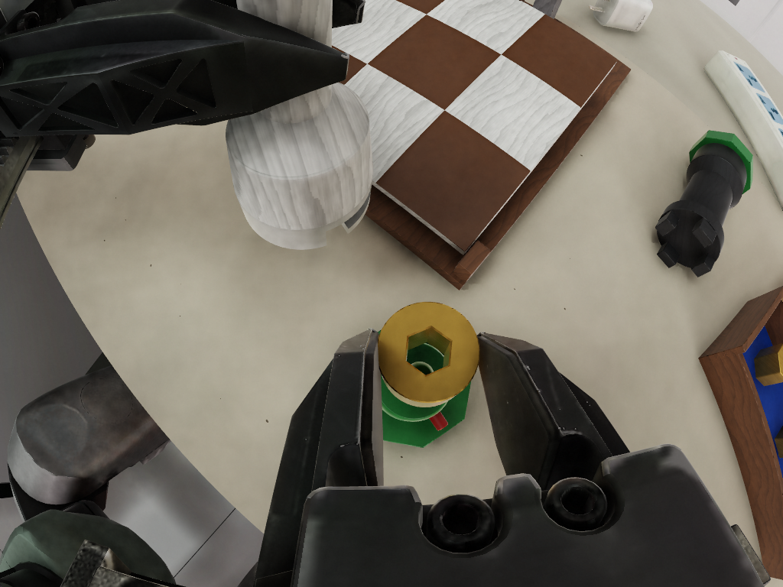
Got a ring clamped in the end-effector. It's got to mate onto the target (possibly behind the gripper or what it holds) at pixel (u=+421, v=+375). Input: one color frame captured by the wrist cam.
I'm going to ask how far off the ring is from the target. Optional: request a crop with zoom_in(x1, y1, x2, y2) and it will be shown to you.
zoom_in(370, 280, 520, 430)
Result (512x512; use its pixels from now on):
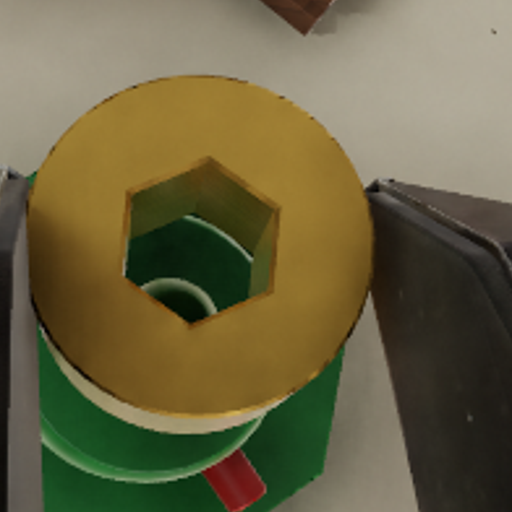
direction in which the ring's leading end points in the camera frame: [0.03, 0.35, 0.94]

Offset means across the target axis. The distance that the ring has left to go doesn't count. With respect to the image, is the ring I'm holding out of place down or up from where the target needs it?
up

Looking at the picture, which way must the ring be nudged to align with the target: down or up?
Down
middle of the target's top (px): (174, 324)

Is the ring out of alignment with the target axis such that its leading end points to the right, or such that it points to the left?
right

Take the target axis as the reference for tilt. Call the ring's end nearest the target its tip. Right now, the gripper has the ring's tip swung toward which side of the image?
Right
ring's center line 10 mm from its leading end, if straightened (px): (206, 265)

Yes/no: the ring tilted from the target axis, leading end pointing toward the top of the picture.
no

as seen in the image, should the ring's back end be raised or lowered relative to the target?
it should be lowered.

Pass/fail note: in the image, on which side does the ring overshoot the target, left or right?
Right

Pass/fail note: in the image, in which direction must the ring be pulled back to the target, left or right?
Left

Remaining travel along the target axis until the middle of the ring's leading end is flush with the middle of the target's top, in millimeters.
Can't tell exactly from nearly end-on: about 0 to 12 mm. A side view would help.
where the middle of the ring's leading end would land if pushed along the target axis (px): (182, 286)
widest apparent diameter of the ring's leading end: 305 px
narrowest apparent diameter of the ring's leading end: 295 px
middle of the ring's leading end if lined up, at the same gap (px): (178, 321)
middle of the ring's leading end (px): (187, 282)
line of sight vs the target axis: 10°
